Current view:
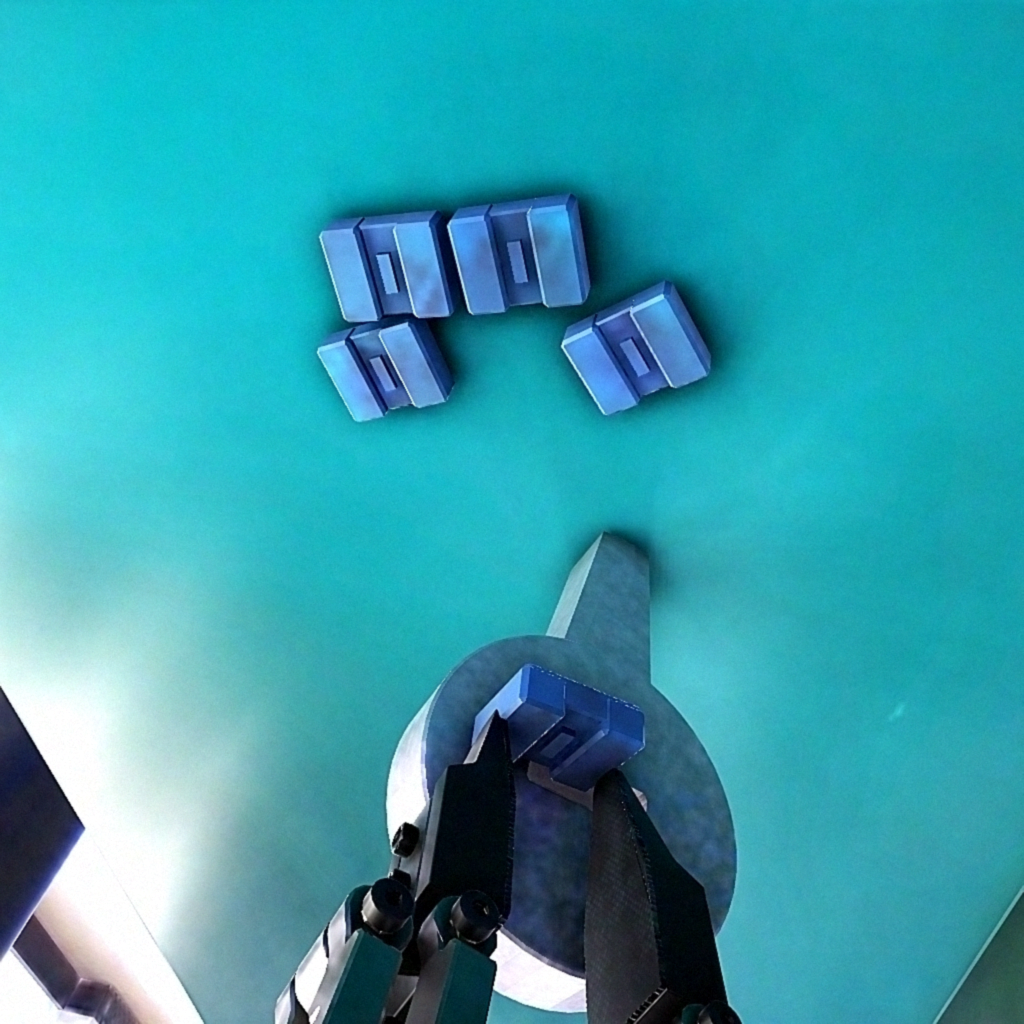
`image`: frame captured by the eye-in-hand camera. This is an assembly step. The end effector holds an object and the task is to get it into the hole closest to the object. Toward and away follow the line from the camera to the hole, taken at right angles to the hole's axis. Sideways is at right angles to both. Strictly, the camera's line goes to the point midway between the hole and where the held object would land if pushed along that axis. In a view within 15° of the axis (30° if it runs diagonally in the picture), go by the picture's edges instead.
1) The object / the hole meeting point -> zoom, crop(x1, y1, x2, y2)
crop(280, 520, 750, 990)
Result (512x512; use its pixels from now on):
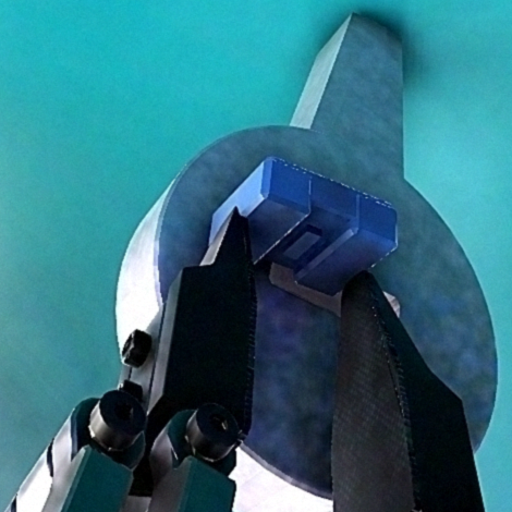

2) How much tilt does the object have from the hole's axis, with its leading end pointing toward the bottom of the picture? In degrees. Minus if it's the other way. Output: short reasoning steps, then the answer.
Leading end at (273, 254)
20 mm back along its center line: (323, 209)
If it were straight, that would be at (321, 207)
The difference has a component of 2.7 px toward the bottom of the picture
At about 5.37 px/mm, that's 2.7 / 5.37 = 0.5 mm
Its rear end leans asin(0.5 / 20) = 1° that way, so its leading end points toward the top of the picture
Answer: -1

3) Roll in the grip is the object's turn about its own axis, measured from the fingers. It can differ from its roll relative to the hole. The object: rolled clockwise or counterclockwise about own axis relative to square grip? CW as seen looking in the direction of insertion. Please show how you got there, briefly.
Across its leading end, its midline runs from (208, 230) to (335, 278)
Square in the fingers, that would run from (210, 223) to (334, 286)
So it's rolled about 7° counterclockwise
Answer: Counterclockwise

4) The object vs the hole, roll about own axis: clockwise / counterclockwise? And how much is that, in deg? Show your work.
Across its leading end, its midline runs from (208, 230) to (335, 278)
Matched to the hole, that would run from (210, 222) to (334, 286)
So it's rolled about 7° counterclockwise
Answer: 7° counterclockwise

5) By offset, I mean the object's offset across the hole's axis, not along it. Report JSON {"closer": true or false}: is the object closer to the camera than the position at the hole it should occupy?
{"closer": true}

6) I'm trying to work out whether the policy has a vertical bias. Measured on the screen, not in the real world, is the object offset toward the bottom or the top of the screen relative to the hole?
Top

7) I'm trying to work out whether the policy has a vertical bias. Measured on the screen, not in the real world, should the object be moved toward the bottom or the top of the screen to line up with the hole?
Bottom

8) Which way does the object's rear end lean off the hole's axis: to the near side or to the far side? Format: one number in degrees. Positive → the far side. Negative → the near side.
0

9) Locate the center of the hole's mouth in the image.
(336, 291)

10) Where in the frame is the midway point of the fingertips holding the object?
(294, 244)

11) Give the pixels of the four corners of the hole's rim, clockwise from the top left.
(277, 238), (400, 299), (396, 344), (267, 281)

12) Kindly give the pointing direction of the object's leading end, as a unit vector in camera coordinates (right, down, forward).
[-0.47, 0.61, 0.64]

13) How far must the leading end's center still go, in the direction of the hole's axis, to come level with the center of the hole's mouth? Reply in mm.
1.0 mm

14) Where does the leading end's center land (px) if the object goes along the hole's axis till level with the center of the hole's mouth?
(270, 257)

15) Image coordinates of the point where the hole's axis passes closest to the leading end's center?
(338, 288)

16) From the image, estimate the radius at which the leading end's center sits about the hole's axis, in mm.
15.7
